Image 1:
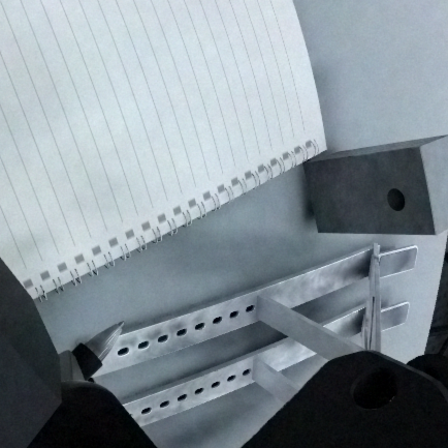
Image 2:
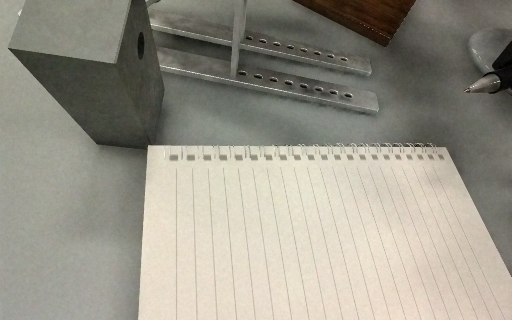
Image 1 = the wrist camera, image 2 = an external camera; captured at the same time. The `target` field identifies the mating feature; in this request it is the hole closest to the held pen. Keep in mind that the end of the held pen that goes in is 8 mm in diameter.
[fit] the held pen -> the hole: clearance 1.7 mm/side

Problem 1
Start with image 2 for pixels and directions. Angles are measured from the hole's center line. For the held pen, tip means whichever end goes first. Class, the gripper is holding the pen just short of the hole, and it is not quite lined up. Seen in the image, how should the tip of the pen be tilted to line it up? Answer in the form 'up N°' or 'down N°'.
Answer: up 22°

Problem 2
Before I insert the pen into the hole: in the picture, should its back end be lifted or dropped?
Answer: Dropped

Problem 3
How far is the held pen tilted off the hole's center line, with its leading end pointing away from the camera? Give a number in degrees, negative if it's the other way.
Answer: -10

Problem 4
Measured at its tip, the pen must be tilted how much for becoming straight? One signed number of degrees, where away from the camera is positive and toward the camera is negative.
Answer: +10°

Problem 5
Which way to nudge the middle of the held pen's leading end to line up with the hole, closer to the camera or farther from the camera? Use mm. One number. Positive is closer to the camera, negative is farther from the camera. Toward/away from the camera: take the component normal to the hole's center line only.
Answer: 1.0
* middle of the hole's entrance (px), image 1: x=396, y=199
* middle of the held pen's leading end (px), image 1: x=124, y=321
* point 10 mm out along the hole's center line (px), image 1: x=384, y=205
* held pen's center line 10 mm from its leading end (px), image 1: x=104, y=340
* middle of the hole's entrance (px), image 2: x=141, y=45
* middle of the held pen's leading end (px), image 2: x=463, y=91
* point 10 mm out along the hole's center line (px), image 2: x=165, y=49
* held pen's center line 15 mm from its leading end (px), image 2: x=488, y=83
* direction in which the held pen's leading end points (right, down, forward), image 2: [-0.94, 0.30, -0.16]
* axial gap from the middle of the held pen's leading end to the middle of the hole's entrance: 154.0 mm
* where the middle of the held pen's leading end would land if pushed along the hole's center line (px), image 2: x=141, y=40
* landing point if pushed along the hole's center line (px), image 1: x=397, y=204
